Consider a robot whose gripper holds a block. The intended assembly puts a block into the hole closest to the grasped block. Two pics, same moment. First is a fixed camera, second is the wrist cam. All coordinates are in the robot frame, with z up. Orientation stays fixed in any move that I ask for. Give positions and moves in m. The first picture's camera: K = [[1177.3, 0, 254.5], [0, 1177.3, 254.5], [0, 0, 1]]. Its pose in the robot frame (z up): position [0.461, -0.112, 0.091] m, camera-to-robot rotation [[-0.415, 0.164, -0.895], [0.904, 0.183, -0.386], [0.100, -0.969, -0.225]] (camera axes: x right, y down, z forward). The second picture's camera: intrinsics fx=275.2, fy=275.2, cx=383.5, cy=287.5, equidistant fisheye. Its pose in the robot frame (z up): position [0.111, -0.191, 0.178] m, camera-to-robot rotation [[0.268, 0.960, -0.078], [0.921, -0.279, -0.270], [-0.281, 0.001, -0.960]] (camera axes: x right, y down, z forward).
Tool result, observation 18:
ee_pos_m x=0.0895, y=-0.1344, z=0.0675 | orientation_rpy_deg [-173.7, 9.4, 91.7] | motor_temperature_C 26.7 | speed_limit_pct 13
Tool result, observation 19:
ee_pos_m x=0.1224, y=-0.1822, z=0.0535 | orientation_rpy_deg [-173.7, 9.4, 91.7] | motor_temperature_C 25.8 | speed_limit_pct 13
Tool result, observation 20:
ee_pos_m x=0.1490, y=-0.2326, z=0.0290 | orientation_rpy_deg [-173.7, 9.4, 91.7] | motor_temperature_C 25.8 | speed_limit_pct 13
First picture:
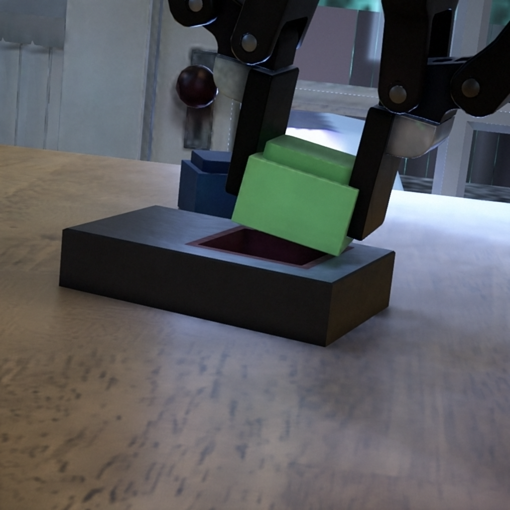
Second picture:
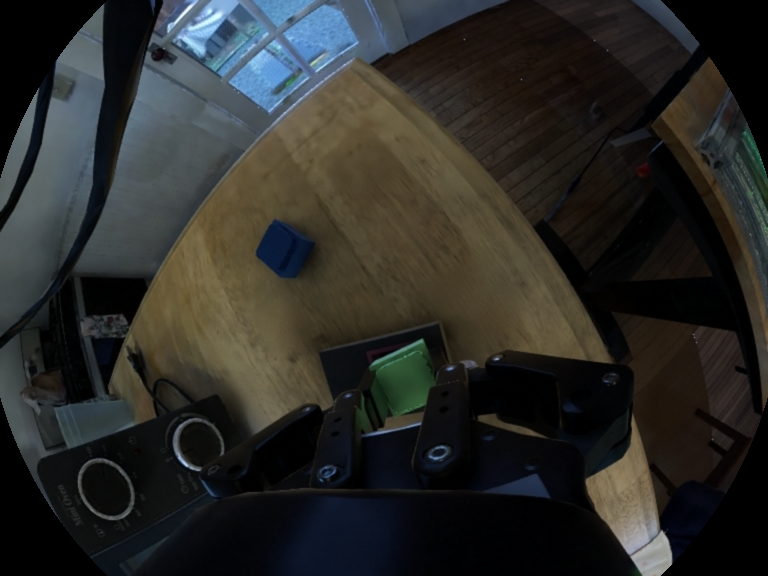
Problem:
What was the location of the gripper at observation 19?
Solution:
x=0.1224, y=-0.1822, z=0.0535
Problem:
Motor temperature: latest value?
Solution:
25.8 C
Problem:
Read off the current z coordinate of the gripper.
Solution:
0.0290 m
